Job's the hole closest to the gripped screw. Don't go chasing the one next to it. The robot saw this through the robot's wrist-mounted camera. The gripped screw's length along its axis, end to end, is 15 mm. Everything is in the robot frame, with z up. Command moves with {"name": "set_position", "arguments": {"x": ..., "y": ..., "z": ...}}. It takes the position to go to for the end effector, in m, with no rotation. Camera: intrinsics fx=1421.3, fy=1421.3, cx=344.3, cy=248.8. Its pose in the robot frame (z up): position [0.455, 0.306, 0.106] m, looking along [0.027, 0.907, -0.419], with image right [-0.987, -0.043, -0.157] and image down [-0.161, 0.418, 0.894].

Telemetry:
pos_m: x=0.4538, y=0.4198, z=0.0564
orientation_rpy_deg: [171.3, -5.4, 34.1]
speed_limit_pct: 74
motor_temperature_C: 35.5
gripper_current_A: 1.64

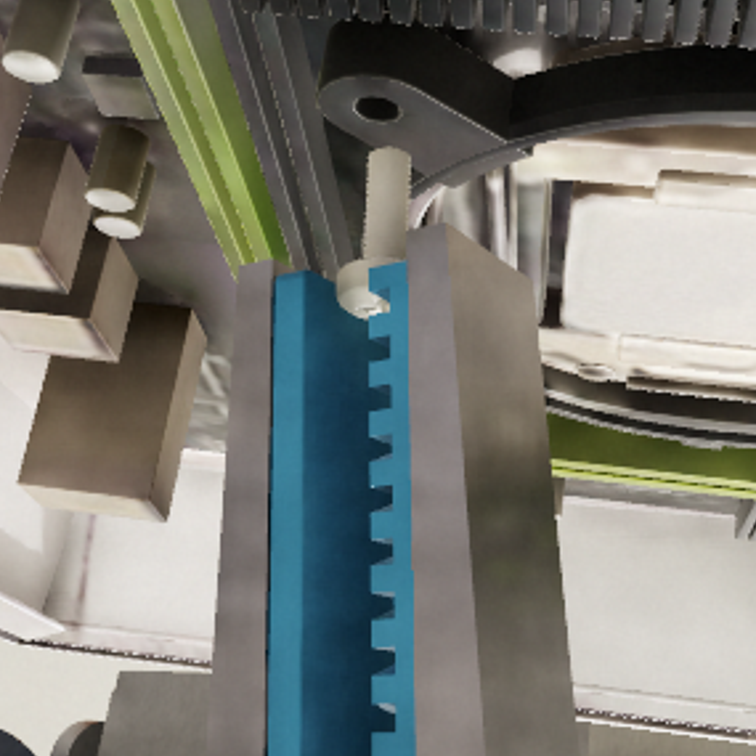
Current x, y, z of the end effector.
x=0.4538, y=0.4198, z=0.0564

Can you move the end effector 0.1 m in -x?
{"name": "set_position", "arguments": {"x": 0.3538, "y": 0.4198, "z": 0.0564}}
